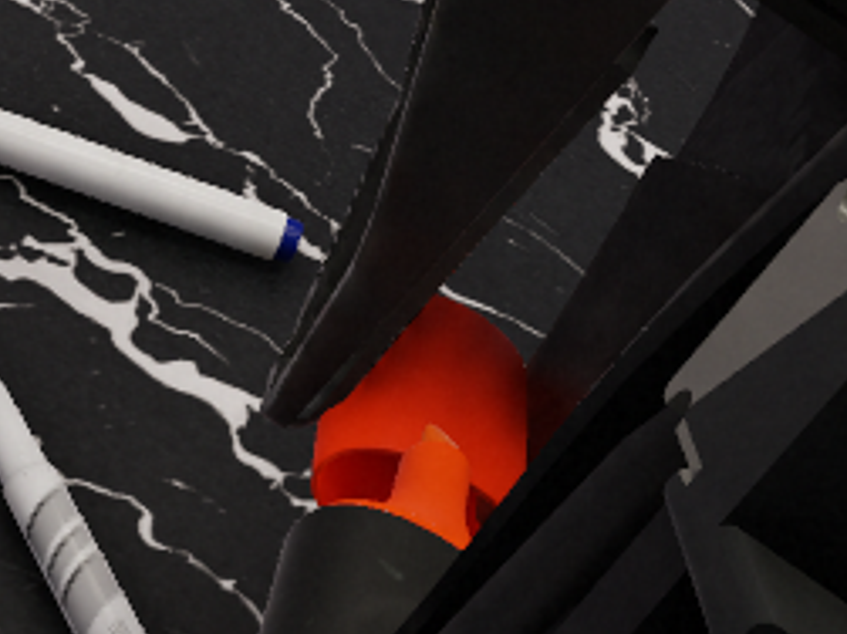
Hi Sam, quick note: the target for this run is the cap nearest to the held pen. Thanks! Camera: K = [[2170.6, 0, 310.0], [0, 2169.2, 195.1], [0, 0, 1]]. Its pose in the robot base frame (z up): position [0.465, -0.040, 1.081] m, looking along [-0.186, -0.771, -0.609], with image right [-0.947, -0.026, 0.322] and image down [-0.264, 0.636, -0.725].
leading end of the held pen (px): (442, 433)
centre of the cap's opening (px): (415, 516)
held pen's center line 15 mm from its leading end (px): (424, 518)
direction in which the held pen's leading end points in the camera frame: [0.18, -0.50, 0.85]
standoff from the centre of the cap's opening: 2.9 mm
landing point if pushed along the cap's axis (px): (444, 416)
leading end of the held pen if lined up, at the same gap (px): (413, 533)
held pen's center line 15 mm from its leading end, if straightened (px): (431, 527)

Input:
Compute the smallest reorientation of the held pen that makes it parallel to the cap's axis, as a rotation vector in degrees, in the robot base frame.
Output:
[-4, 0, 4]

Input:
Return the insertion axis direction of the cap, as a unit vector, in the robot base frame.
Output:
[-0.12, -0.99, -0.04]

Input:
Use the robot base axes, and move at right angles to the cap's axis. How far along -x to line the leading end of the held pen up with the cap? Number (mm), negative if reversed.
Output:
+2.4

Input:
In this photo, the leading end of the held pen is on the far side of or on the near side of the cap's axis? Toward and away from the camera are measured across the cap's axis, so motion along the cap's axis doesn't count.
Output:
near side

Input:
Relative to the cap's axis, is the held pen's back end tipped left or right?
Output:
left

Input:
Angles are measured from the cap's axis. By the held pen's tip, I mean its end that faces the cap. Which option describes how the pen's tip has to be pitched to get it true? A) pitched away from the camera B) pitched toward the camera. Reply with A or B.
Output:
B

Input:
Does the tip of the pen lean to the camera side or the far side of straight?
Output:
It leans to the far side, by 5°.
